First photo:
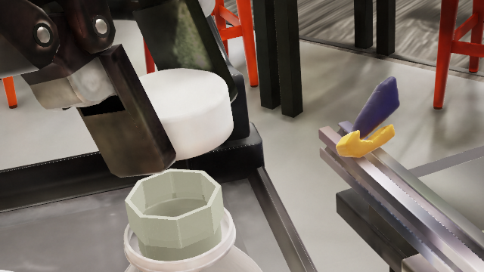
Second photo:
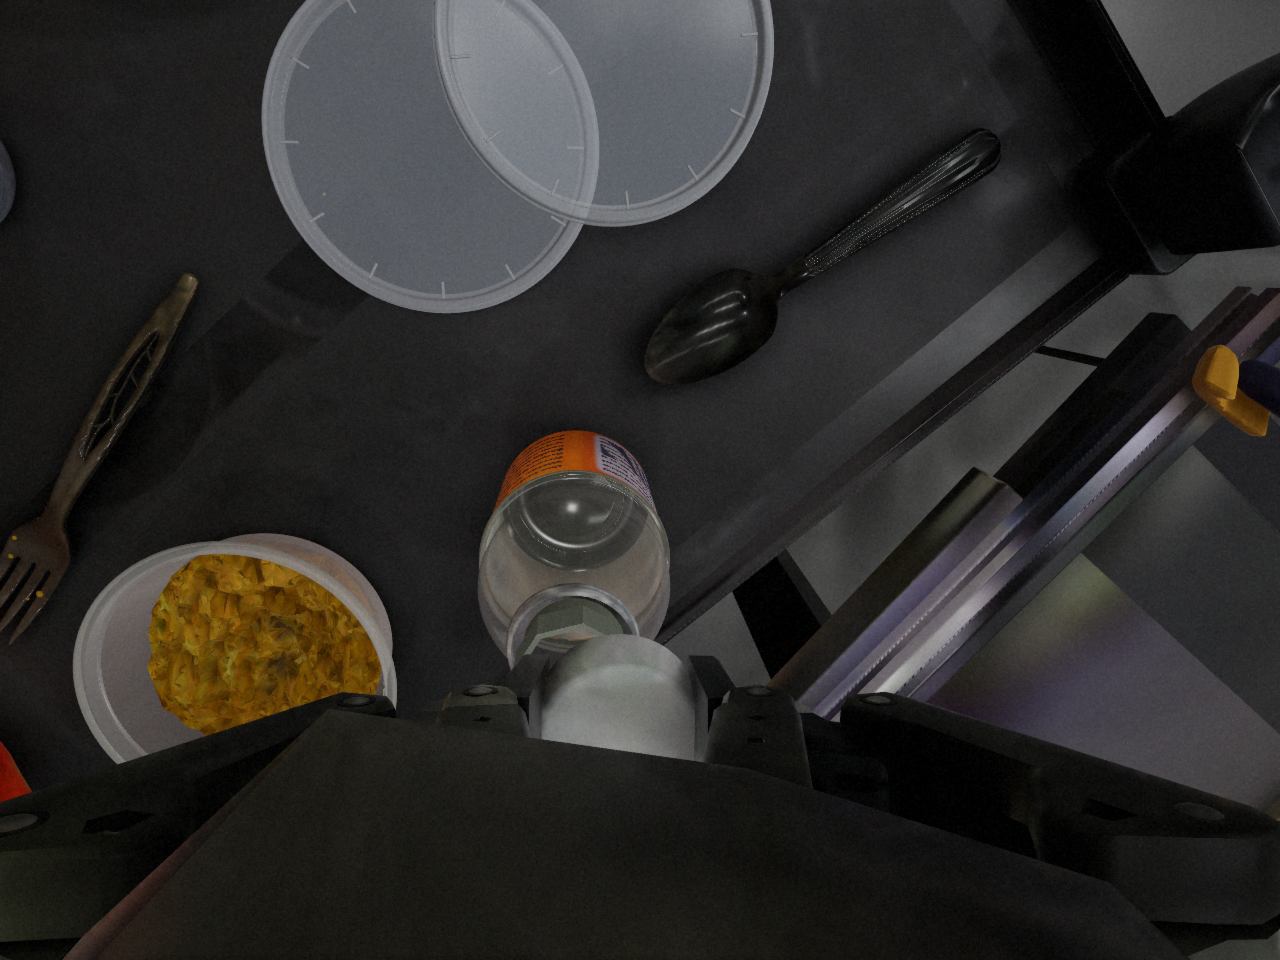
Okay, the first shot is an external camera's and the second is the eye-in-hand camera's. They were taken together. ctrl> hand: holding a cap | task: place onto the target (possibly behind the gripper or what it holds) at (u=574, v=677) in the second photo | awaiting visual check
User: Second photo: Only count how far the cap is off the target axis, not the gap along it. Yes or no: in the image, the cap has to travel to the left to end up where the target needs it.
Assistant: Yes
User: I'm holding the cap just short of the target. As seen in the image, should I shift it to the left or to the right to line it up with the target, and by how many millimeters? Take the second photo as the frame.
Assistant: To the left, 10 mm
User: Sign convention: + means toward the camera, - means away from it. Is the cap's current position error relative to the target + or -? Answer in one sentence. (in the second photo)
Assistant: The error is +.
